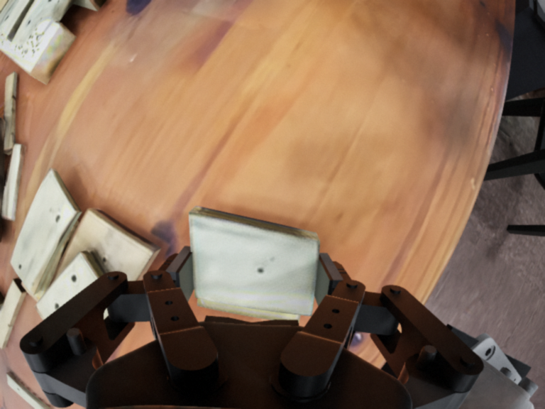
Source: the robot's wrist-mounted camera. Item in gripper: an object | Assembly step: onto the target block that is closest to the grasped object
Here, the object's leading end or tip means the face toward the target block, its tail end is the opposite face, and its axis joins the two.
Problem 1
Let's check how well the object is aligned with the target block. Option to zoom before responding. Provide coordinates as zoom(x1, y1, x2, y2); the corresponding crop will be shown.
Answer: zoom(120, 130, 380, 390)
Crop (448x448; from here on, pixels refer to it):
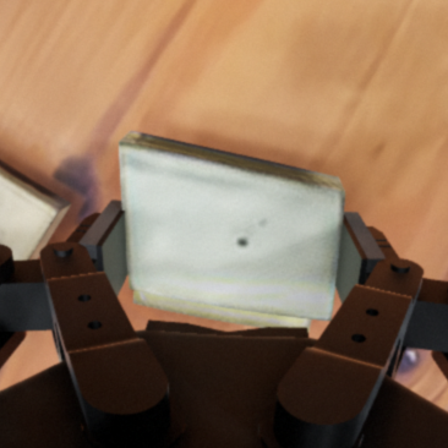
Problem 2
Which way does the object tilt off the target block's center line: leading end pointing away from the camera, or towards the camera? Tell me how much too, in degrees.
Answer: towards, 6.9°
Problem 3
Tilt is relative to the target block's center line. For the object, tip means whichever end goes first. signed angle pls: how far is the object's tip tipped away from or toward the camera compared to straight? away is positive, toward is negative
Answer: -6.9°
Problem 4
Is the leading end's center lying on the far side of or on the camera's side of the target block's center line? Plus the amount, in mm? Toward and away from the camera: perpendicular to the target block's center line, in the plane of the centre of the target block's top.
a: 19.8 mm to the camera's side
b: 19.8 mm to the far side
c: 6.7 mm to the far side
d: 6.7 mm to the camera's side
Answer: a
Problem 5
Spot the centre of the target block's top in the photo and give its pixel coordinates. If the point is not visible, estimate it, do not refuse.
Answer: [228, 272]
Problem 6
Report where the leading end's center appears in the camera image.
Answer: [232, 222]
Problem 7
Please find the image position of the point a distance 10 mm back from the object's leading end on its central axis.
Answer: [231, 233]
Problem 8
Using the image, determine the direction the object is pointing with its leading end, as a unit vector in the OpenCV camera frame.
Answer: [-0.04, -0.15, 0.99]
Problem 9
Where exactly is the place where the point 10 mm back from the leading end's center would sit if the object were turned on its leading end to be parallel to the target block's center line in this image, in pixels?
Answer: [231, 230]
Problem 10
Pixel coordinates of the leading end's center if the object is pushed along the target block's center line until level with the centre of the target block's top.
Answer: [233, 218]
